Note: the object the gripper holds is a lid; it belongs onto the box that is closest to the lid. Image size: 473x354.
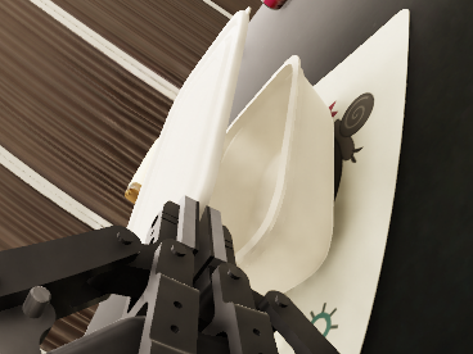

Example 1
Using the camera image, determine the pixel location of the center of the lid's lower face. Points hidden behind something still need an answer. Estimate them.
(187, 143)

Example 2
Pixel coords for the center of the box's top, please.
(234, 169)

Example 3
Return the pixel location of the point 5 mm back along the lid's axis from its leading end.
(180, 140)

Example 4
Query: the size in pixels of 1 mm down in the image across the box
1.5

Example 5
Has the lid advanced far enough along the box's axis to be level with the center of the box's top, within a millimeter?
No

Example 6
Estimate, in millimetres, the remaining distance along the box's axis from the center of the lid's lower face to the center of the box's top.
34.5 mm

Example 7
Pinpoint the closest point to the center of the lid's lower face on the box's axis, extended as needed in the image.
(189, 140)

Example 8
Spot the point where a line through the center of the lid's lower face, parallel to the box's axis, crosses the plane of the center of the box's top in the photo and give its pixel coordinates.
(232, 172)

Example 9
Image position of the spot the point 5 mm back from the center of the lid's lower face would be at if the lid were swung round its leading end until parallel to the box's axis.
(181, 139)

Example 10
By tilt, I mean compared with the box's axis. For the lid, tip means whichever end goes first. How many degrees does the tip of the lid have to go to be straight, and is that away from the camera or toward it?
5°, toward the camera

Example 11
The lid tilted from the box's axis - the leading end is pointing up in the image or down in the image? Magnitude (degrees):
Up, 6°

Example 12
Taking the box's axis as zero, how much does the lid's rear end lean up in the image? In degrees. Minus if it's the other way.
-6

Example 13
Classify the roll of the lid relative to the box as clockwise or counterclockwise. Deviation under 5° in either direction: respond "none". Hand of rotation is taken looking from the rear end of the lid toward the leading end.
Clockwise

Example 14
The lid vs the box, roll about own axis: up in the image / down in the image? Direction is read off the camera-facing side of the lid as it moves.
Down
